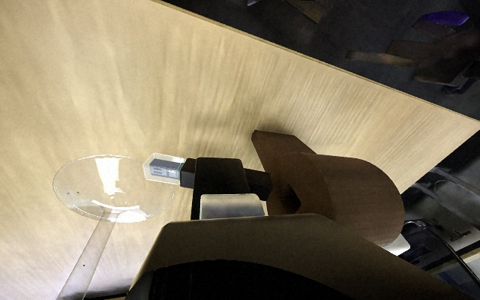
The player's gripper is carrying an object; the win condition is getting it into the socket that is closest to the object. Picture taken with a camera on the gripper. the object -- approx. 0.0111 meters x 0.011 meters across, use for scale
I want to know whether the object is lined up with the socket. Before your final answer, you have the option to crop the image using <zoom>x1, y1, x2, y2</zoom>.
<zoom>230, 150, 340, 260</zoom>
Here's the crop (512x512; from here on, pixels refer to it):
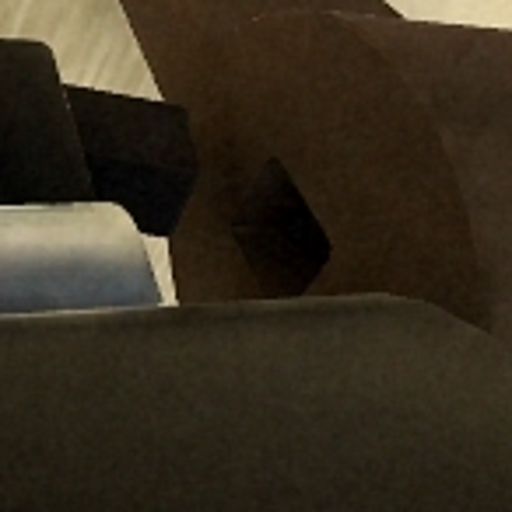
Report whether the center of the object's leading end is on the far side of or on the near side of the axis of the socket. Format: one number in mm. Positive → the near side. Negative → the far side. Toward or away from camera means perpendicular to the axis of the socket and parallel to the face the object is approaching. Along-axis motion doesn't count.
-9.0
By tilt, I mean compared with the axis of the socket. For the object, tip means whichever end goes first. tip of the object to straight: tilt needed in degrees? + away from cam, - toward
+12°
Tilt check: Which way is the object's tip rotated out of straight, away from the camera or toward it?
The tip is rotated 12° toward the camera.
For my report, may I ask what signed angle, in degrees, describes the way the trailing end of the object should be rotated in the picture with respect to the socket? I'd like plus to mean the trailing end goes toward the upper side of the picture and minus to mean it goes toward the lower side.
-9°
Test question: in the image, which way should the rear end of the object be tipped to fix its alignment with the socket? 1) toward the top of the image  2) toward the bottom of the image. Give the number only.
2
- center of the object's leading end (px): x=181, y=171
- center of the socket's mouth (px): x=276, y=236
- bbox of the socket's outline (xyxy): [228, 150, 336, 326]
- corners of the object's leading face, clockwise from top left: x=190, y=103, x=204, y=174, x=172, y=243, x=162, y=169
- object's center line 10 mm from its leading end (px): x=94, y=156
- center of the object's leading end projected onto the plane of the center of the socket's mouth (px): x=221, y=172
